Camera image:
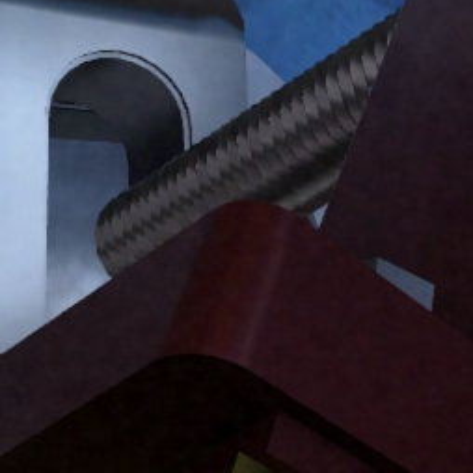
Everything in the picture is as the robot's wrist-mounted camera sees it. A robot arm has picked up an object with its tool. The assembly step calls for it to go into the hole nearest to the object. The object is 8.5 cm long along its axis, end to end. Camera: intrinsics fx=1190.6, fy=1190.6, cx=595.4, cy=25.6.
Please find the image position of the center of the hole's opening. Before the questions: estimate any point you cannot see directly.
[121, 228]
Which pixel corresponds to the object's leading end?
[146, 243]
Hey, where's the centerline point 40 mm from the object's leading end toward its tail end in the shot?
[343, 122]
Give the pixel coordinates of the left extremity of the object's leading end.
[94, 226]
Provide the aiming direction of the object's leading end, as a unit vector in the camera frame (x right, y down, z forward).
[-0.76, 0.44, 0.48]
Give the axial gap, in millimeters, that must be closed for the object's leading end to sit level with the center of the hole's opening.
2.0 mm
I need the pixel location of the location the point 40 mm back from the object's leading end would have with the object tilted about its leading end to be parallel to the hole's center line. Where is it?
[309, 145]
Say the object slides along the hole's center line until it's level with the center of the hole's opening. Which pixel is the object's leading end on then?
[139, 247]
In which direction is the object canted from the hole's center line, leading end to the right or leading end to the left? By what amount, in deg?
Left, 6°
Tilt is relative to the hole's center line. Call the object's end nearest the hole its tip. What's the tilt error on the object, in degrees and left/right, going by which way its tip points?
6° left
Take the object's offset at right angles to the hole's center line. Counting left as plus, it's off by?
-3.0 mm
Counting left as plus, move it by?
3.0 mm
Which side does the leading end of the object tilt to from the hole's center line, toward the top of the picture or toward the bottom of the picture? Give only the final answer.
Down
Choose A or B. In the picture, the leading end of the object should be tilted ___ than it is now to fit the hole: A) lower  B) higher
B
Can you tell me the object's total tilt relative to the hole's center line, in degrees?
9°
